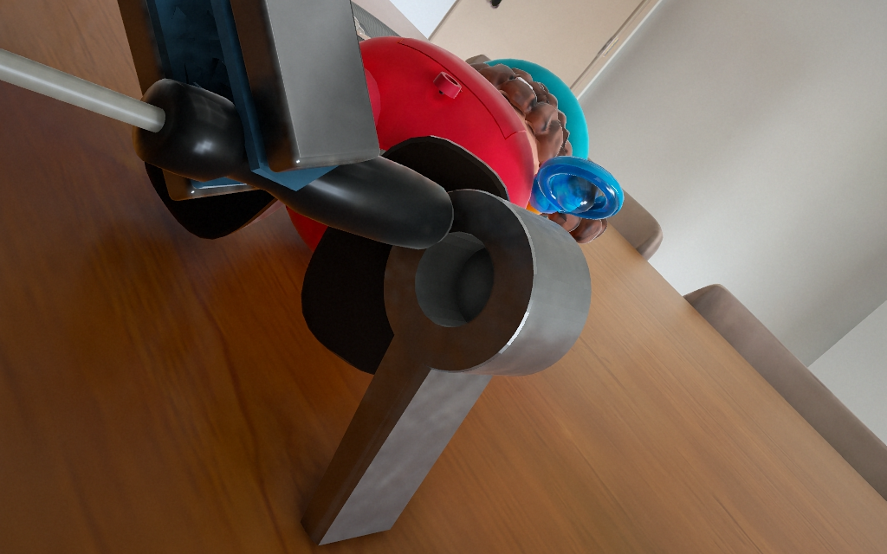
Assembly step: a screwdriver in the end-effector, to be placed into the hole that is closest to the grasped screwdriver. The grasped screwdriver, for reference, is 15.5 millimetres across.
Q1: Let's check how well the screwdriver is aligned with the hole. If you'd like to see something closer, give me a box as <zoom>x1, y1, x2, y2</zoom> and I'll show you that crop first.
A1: <zoom>270, 110, 620, 460</zoom>
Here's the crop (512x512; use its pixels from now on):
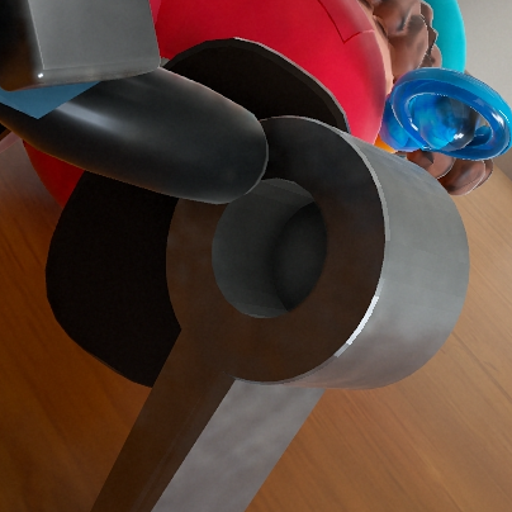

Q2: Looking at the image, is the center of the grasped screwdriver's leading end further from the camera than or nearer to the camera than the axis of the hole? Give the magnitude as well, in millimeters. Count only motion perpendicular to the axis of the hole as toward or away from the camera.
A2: 8.2 mm further

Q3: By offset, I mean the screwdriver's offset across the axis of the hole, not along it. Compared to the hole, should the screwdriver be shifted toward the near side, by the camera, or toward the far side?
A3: Toward the near side, 8.2 mm.

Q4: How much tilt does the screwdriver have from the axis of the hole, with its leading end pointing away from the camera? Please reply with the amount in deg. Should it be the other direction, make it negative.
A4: 1.8

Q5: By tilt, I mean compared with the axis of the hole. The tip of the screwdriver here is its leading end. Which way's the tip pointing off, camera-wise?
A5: Away from the camera.

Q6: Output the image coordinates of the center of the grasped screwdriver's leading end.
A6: (239, 160)

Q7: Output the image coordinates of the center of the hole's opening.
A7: (267, 247)

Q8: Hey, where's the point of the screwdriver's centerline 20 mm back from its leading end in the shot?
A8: (151, 128)

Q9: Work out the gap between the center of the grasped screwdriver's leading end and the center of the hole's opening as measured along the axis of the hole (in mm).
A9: 1.5

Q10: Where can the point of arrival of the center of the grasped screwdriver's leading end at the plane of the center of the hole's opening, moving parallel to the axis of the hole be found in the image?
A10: (245, 162)

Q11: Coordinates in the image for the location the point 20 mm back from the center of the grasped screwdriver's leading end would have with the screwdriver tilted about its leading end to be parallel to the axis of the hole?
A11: (147, 128)

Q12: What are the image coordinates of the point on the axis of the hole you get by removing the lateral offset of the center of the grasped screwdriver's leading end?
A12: (260, 246)
